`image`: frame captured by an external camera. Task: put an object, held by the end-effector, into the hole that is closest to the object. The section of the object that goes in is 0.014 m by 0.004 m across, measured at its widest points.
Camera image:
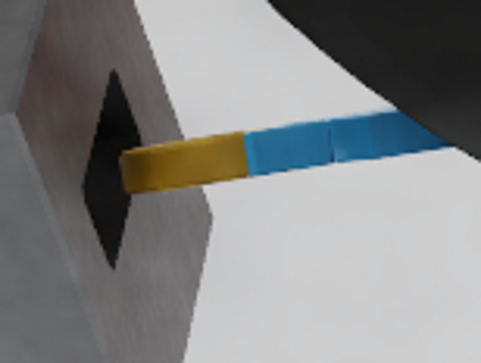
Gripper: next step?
Turn the object 33 degrees anticlockwise, as seen from its tail end. Then slide it straight in.
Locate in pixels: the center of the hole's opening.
[113, 167]
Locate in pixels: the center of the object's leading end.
[130, 172]
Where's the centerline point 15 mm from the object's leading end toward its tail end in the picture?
[290, 146]
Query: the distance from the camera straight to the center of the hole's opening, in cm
38.6 cm
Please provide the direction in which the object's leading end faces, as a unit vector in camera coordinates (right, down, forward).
[-0.97, 0.15, 0.21]
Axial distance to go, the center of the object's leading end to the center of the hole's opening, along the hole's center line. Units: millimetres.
1.5 mm
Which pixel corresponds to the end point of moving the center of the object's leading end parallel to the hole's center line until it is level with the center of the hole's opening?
[114, 174]
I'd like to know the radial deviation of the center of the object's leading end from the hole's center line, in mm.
0.7
